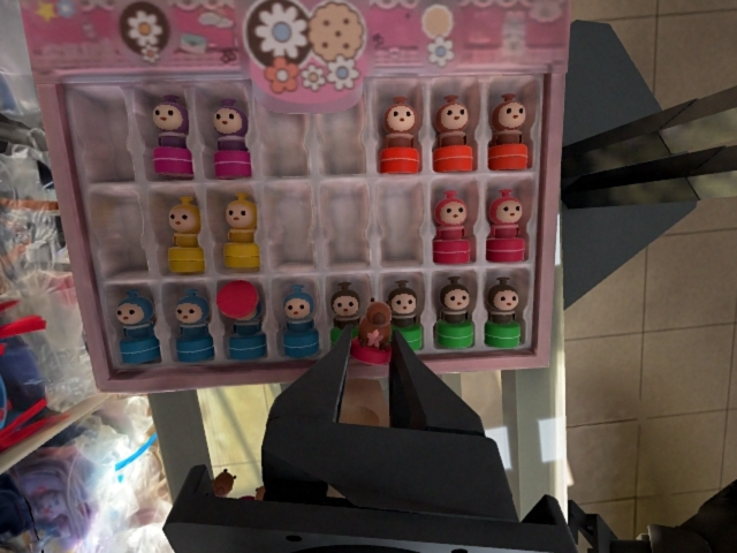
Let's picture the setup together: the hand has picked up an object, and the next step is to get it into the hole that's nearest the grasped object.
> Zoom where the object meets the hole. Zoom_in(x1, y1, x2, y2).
zoom_in(240, 220, 470, 450)
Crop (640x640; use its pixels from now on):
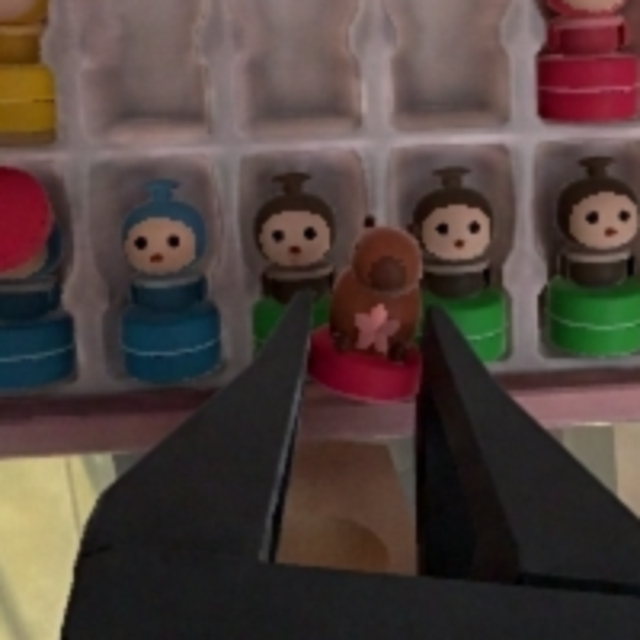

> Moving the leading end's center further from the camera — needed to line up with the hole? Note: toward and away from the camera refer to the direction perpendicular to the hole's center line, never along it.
No

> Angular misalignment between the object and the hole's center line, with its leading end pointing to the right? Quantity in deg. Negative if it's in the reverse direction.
-4.0

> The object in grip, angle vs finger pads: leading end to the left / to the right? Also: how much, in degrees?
Left, 4.3 degrees

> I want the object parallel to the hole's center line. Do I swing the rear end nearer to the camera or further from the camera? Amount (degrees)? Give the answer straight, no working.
Further, 0.9 degrees

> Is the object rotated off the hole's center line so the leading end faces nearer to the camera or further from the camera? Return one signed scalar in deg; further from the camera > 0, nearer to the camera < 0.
0.9

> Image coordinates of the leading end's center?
(360, 375)

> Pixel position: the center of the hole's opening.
(322, 550)

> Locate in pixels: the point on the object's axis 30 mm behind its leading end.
(392, 226)

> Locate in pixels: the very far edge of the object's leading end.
(363, 353)

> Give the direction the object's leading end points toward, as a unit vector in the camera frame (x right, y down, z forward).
[-0.19, 0.97, 0.17]

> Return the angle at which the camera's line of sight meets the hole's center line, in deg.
58.0 degrees

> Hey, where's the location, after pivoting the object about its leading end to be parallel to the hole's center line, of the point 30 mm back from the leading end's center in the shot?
(381, 224)

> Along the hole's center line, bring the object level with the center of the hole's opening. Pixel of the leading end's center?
(338, 546)
